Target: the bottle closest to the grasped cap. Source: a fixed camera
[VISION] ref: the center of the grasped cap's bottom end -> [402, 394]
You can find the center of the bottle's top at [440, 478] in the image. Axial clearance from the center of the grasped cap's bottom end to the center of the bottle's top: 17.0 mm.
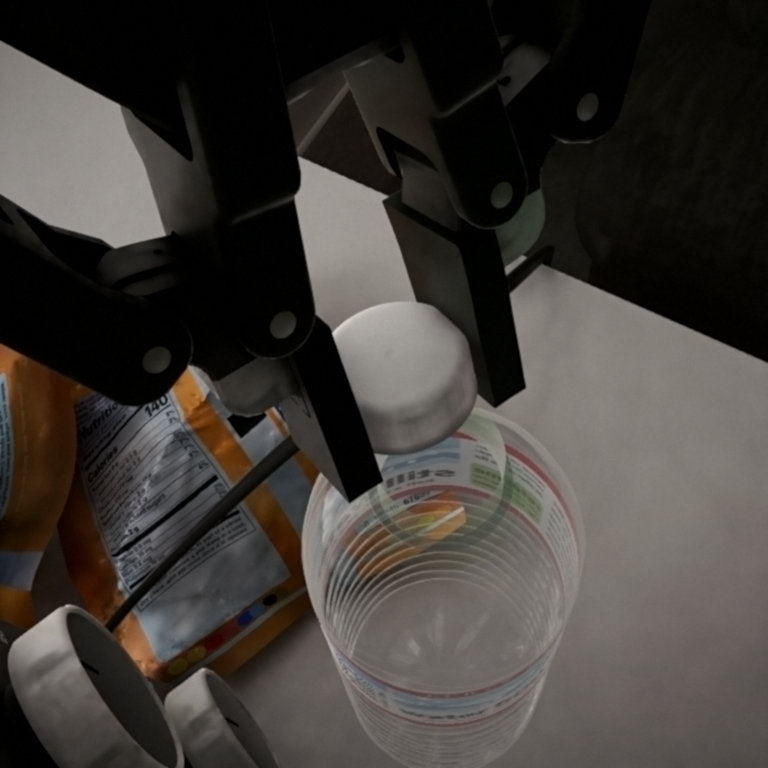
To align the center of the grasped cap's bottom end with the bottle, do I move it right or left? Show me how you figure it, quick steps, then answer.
Bottom at [402, 394], bottle at [440, 478]
Gap along the axis ≈ 17.0 mm
Pushed straight on, it lands at [406, 434]
Its miss has a component of 30.3 px left
Scale that way ≈ 5.21 px/mm
Offset = 30.3 / 5.21 = 5.8 mm
Answer: Right

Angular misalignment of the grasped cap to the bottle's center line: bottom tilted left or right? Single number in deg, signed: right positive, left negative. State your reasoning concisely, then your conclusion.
Bottom at [402, 394]
10 mm back along its center line: [392, 357]
If it were straight, that would be at [399, 368]
The difference has a component of 6.8 px left
At about 5.78 px/mm, that's 6.8 / 5.78 = 1.2 mm
Its top leans asin(1.2 / 10) = 7° that way, so its bottom points right
Answer: 7

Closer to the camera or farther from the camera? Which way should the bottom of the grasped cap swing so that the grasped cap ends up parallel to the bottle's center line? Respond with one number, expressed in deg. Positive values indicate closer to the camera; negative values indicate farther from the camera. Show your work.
Bottom at [402, 394]
10 mm back along its center line: [392, 357]
If it were straight, that would be at [399, 368]
The difference has a component of 11.7 px farther from the camera
At about 5.07 px/mm, that's 11.7 / 5.07 = 2.3 mm
Its top leans asin(2.3 / 10) = 13° that way, so its bottom points closer to the camera
Answer: -13

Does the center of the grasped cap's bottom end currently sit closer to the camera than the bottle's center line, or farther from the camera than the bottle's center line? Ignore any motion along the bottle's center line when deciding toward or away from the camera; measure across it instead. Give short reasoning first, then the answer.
Bottom at [402, 394], bottle at [440, 478]
Gap along the axis ≈ 17.0 mm
Pushed straight on, it lands at [406, 434]
Its miss has a component of 47.0 px farther from the camera
Scale that way ≈ 4.78 px/mm
Offset = 47.0 / 4.78 = 9.8 mm
Answer: Farther
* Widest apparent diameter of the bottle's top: 147 px
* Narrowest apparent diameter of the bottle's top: 135 px
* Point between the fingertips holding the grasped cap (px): [412, 420]
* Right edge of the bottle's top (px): [514, 473]
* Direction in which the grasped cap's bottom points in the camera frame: [0.19, 0.64, 0.74]
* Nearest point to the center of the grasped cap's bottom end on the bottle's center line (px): [438, 441]
